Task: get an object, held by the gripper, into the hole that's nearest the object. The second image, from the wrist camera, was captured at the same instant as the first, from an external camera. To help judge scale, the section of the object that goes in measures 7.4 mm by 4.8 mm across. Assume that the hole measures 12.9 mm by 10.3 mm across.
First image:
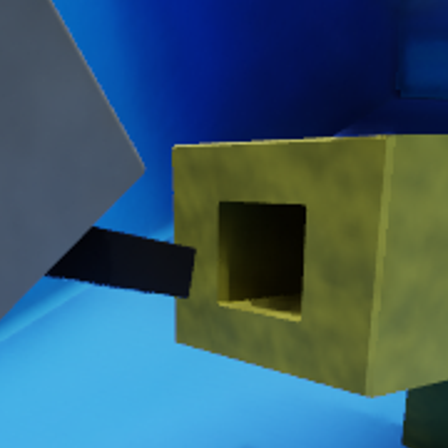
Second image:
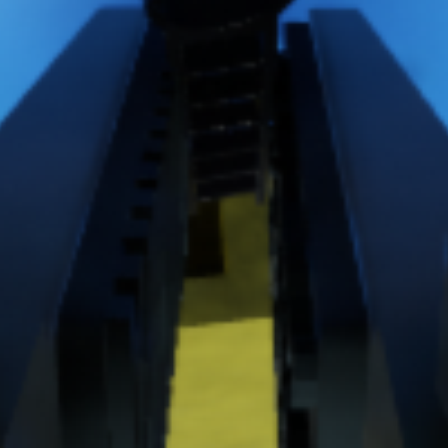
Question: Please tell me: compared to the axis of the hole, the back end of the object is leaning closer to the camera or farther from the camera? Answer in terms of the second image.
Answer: Closer

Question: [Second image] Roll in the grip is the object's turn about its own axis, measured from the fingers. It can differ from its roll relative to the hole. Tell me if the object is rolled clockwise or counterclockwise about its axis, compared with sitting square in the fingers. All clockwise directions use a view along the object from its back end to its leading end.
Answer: Counterclockwise

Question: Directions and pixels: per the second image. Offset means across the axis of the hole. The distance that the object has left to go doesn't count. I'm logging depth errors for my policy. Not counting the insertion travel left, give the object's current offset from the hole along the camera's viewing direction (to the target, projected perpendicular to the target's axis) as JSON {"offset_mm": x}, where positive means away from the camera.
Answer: {"offset_mm": 1.4}

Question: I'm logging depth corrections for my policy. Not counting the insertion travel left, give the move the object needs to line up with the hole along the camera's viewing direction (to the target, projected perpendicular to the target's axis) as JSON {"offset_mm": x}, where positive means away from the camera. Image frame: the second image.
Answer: {"offset_mm": -1.4}

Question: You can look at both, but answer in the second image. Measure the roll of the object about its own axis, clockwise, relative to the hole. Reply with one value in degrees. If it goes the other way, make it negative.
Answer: -3

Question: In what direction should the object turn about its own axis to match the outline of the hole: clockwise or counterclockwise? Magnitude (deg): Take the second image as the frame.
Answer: Clockwise, 3°

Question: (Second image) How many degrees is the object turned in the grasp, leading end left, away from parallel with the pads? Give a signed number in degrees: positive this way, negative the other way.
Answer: 0

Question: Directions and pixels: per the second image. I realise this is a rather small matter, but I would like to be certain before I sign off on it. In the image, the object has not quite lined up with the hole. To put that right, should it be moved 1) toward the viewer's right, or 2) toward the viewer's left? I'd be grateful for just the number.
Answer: 2

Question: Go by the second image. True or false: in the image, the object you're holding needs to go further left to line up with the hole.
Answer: True
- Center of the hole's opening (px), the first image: (258, 259)
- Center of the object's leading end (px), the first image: (170, 271)
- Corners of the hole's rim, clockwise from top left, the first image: (218, 200), (307, 204), (301, 322), (217, 304)
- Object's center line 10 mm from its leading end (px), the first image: (84, 255)
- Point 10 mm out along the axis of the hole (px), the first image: (173, 268)
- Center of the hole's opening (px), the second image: (160, 235)
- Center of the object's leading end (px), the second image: (223, 186)
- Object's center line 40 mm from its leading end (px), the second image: (217, 7)
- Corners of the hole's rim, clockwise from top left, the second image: (92, 198), (219, 183), (231, 274), (99, 289)
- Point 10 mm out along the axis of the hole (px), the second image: (152, 184)
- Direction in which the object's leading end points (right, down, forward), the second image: [0.01, 0.30, 0.95]
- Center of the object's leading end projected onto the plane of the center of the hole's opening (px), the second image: (225, 216)
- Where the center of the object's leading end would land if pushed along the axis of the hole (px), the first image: (216, 266)
